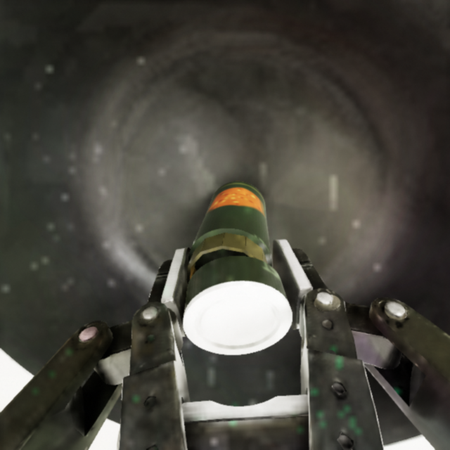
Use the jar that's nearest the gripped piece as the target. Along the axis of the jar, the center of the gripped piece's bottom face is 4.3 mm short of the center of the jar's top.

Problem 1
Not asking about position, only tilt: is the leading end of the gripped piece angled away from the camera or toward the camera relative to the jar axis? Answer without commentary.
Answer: toward

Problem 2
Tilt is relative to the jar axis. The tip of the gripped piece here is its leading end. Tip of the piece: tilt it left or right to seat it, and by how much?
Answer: Right by 9°

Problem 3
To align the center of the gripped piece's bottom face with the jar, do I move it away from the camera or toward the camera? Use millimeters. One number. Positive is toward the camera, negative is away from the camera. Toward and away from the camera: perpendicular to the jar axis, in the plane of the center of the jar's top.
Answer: 2

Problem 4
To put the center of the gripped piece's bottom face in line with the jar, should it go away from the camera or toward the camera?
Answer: toward

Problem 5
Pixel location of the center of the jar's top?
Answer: (227, 282)

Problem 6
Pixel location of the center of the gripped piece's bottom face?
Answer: (234, 293)

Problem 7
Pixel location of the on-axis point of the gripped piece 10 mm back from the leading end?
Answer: (236, 313)

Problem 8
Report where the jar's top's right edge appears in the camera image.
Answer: (269, 288)

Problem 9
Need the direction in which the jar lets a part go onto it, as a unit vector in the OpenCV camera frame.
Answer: [0.11, -0.45, 0.89]

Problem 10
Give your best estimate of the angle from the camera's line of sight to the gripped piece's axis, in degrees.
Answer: 47°

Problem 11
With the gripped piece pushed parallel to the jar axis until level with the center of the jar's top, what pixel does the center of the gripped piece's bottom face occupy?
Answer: (235, 286)
